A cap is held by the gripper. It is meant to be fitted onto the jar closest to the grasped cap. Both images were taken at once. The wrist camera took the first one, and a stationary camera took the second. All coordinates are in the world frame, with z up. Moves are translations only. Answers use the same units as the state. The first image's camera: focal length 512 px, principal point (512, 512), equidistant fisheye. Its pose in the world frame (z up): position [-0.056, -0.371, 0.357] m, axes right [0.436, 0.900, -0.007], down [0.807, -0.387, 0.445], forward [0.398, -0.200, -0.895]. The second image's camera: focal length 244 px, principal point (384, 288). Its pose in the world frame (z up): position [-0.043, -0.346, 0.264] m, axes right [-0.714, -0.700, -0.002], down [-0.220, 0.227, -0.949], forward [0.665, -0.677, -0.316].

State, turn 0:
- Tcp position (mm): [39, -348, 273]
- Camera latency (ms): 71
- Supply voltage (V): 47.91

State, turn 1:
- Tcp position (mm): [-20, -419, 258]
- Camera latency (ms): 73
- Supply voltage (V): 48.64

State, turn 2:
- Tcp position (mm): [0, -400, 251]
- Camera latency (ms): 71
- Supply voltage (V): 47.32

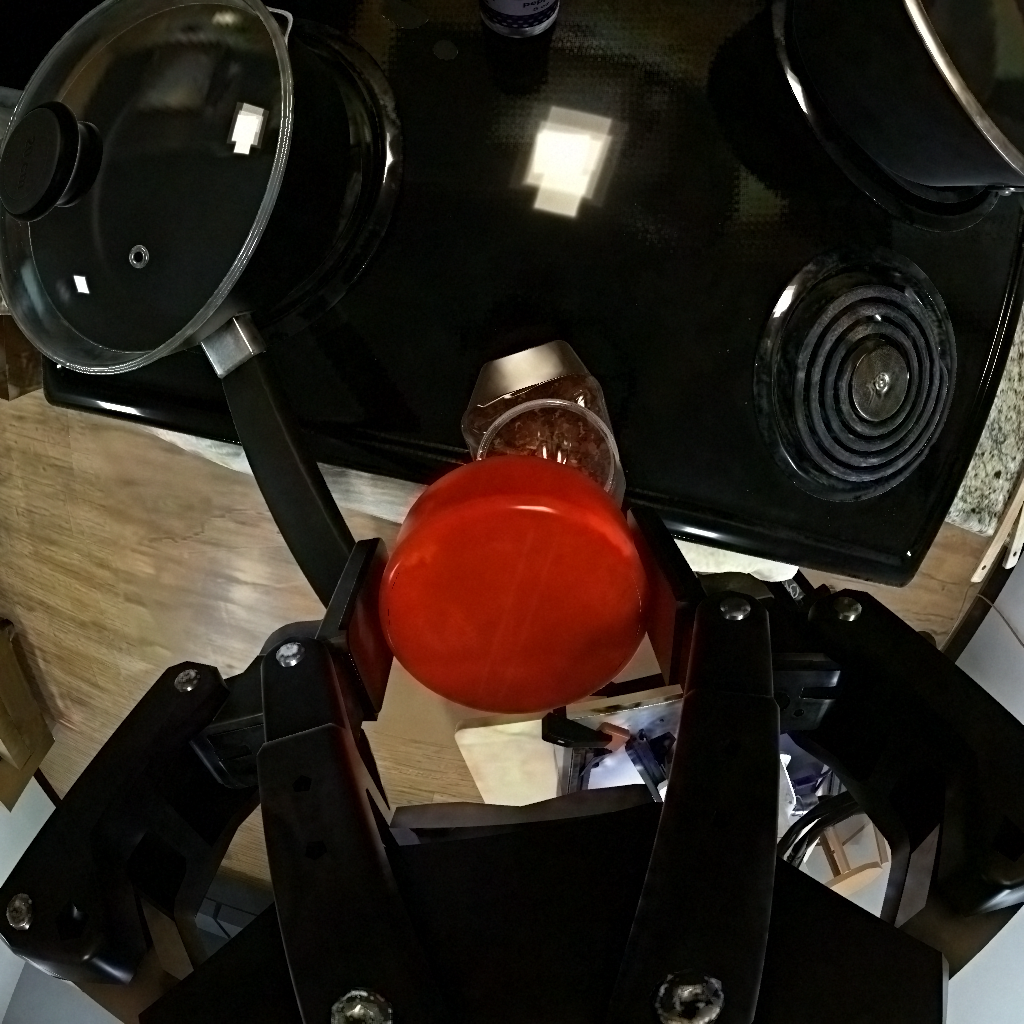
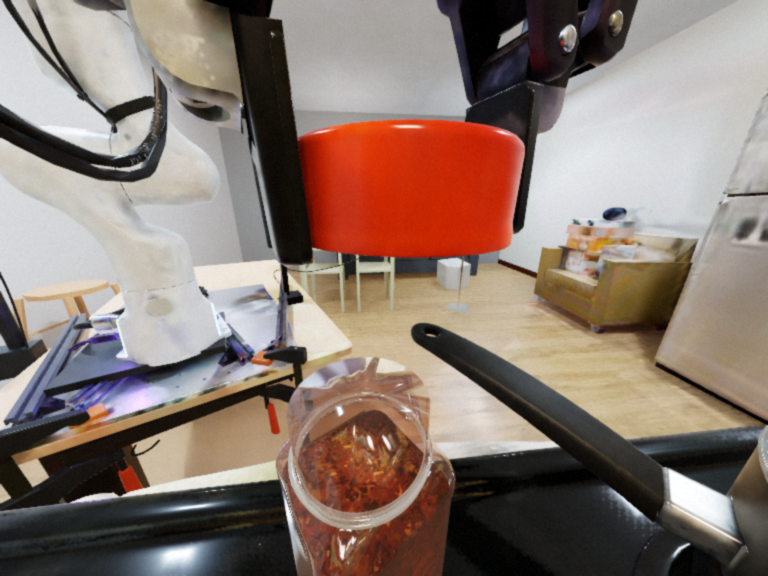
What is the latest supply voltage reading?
47.32 V

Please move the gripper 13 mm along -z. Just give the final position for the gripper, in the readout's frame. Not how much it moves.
[0, -400, 238]
